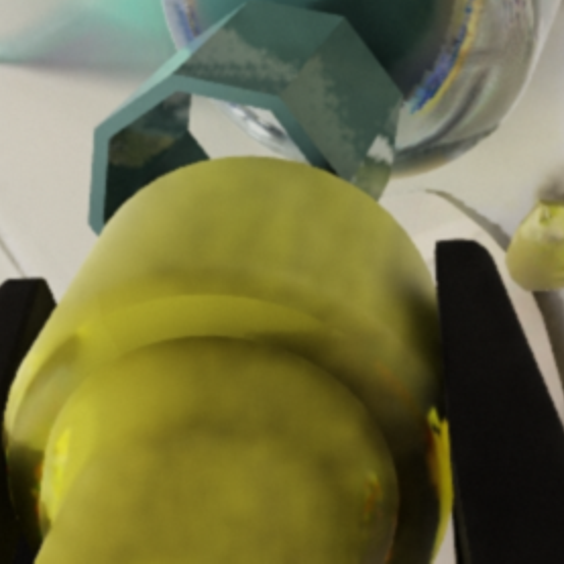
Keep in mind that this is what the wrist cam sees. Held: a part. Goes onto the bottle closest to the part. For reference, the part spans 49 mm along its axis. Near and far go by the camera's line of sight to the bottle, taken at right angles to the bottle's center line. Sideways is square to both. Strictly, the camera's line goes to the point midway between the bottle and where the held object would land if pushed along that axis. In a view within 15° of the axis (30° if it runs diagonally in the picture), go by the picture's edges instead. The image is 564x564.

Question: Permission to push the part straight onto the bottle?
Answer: Not yet. Swing the part's tail end 6 deg left and 11 deg away from the camera, pivoting on its leading end. Shift the part 8.7 mm left and 1.3 mm toward the camera. Then guide it straight on.
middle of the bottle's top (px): [212, 205]
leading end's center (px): [259, 329]
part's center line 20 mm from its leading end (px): [227, 453]

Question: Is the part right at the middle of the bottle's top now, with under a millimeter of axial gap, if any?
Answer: no
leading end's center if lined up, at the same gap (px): [175, 253]
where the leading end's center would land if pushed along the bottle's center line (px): [290, 277]
